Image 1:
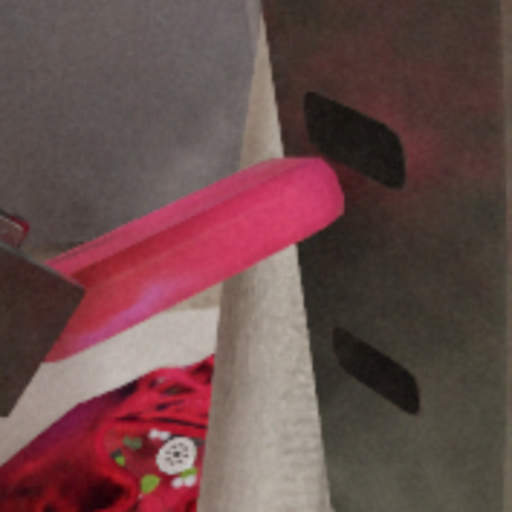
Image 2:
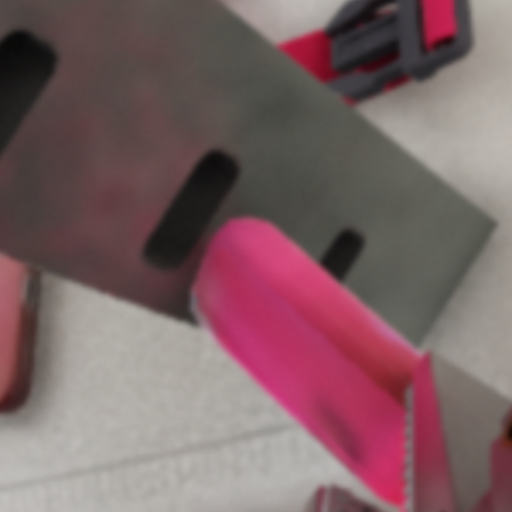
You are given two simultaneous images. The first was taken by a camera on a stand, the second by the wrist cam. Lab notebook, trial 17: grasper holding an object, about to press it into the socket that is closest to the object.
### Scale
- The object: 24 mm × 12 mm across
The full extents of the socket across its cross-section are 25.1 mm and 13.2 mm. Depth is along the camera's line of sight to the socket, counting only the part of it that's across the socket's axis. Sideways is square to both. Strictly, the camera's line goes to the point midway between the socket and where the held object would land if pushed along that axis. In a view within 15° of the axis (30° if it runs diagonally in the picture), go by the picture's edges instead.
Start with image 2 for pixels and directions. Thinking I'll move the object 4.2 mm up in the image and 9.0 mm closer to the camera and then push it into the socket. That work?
Not yet. Tilt the object's back end 5 degrees up in the image, pivoting on its leading end. Turn it 25 degrees clockwise, as seen from its back end. Then make that move, and guide it straight in.
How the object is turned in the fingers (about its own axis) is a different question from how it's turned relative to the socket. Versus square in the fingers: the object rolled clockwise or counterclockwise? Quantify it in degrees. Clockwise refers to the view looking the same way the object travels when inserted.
12 degrees counterclockwise
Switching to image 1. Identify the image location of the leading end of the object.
[316, 180]
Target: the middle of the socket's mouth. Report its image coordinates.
[352, 139]
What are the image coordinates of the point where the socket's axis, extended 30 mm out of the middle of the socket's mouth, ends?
[218, 218]
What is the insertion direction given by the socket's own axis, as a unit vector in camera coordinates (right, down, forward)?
[0.79, -0.36, 0.50]
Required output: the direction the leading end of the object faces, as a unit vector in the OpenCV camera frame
[0.84, -0.33, 0.43]
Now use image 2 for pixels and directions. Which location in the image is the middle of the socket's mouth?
[191, 211]
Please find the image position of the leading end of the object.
[217, 258]
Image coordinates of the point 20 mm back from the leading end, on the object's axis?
[283, 320]
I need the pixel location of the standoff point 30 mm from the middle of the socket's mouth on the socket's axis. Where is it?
[303, 294]
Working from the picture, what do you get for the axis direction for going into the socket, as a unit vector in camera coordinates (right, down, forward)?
[-0.77, -0.43, 0.46]
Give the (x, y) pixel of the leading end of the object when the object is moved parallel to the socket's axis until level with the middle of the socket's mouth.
[200, 245]
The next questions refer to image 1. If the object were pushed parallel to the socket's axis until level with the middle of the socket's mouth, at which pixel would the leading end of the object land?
[336, 168]
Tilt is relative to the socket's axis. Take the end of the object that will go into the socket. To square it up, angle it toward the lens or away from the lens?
Away from the lens
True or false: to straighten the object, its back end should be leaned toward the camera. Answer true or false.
true
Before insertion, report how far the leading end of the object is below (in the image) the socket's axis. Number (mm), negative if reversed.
2.9
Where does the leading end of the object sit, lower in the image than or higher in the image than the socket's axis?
Lower
